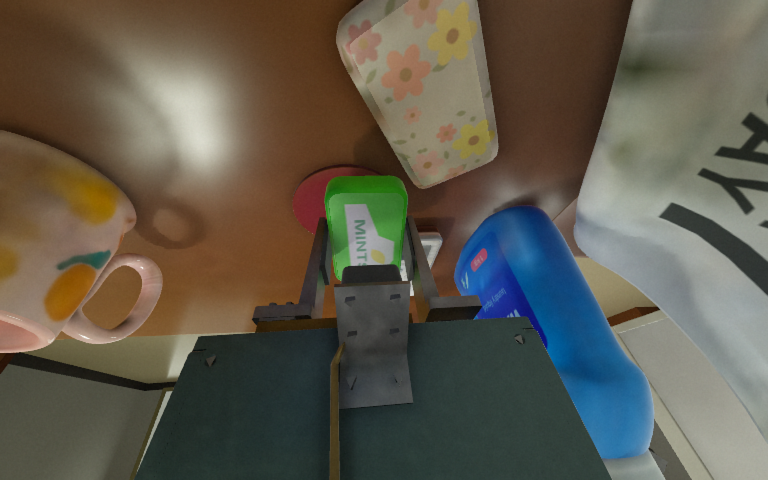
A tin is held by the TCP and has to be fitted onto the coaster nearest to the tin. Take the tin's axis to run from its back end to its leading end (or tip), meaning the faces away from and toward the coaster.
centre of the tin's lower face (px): (366, 226)
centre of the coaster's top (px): (348, 211)
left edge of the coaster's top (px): (293, 213)
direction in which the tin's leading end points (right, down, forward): [-0.09, -0.64, 0.77]
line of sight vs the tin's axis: 36.4°
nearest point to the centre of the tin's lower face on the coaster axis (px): (348, 236)
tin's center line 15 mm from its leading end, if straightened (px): (367, 241)
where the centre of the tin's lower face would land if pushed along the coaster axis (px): (364, 201)

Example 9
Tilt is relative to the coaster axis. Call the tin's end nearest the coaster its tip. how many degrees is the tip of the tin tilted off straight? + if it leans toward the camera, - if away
-13.8°

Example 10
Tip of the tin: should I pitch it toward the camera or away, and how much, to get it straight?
Toward, 13.8°

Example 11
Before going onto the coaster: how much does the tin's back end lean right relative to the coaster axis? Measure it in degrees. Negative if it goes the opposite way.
-1.0

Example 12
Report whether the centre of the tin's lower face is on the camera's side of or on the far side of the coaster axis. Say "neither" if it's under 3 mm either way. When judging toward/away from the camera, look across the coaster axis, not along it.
camera's side

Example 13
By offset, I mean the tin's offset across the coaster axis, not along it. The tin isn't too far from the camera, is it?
No, it isn't.

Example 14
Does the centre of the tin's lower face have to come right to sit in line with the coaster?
no

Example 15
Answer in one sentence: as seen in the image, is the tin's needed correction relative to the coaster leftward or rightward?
Its needed correction is leftward.

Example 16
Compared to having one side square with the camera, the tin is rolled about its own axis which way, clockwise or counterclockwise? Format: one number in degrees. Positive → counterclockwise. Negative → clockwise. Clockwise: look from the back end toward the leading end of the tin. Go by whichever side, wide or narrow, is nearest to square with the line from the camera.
-2.1
